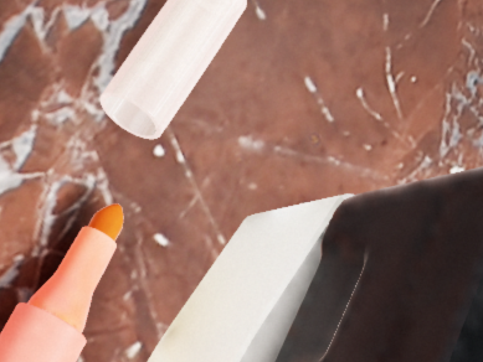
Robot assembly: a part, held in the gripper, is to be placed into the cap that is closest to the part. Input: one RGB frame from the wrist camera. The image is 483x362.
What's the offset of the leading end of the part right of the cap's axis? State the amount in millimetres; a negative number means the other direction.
7.7
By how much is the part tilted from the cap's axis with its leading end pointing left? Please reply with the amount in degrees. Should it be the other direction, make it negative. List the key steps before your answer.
Leading end at (116, 206)
30 mm back along its center line: (42, 340)
If it were straight, that would be at (32, 333)
The difference has a component of 11.8 px right
At about 5.36 px/mm, that's 11.8 / 5.36 = 2.2 mm
Its rear end leans asin(2.2 / 30) = 4° that way, so its leading end points left
Final answer: 4
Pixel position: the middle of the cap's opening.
(130, 116)
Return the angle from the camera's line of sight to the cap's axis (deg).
66
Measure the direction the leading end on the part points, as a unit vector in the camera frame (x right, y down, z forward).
[0.45, -0.83, 0.33]
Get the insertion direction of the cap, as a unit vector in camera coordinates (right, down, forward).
[0.51, -0.79, 0.35]
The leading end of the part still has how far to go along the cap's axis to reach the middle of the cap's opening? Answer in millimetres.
16.8 mm
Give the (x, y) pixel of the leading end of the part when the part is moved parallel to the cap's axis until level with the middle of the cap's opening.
(159, 140)
